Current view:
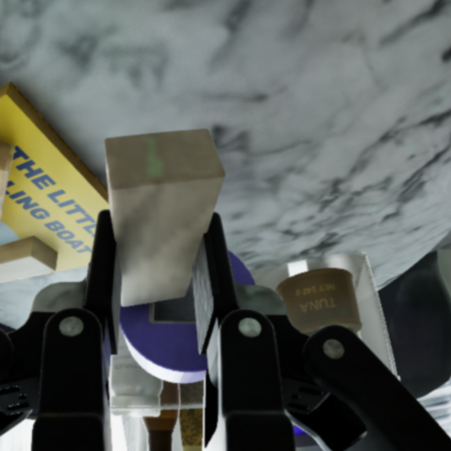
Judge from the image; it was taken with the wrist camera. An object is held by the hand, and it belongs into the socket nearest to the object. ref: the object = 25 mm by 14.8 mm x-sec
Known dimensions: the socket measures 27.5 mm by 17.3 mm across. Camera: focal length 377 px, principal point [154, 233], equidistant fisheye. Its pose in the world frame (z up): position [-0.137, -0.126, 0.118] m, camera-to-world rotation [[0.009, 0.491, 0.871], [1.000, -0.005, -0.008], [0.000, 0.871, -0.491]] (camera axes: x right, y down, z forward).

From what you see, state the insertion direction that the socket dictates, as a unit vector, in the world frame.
[1.00, 0.00, 0.00]

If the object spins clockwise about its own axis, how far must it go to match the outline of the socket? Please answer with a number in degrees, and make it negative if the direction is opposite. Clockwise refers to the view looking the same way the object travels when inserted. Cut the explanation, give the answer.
12

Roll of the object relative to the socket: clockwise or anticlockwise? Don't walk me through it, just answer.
anticlockwise
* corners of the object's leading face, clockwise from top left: [115, 272], [177, 263], [185, 297], [121, 307]
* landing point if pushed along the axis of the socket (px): [150, 286]
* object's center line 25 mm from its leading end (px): [153, 256]

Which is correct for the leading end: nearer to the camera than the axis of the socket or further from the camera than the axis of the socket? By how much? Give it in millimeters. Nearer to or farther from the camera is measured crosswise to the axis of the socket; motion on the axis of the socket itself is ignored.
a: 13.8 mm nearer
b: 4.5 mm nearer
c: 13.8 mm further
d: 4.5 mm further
d

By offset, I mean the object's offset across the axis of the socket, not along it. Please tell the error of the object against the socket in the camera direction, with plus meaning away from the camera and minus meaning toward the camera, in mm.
+4.5 mm
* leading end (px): [150, 284]

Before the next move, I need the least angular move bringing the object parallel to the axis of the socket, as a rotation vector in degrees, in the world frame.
[0, 0, 3]

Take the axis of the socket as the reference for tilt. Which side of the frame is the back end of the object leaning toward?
Right

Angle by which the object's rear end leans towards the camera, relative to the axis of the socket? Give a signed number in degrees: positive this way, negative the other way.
-1
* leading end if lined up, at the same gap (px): [189, 298]
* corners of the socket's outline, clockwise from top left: [154, 279], [222, 279], [224, 321], [152, 320]
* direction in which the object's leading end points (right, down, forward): [-0.05, 0.50, 0.87]

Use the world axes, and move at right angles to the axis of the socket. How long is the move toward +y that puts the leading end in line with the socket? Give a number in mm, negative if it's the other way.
14.9

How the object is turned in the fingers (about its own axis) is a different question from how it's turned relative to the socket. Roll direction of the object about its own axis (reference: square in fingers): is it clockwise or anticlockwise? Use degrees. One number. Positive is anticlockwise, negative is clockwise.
11
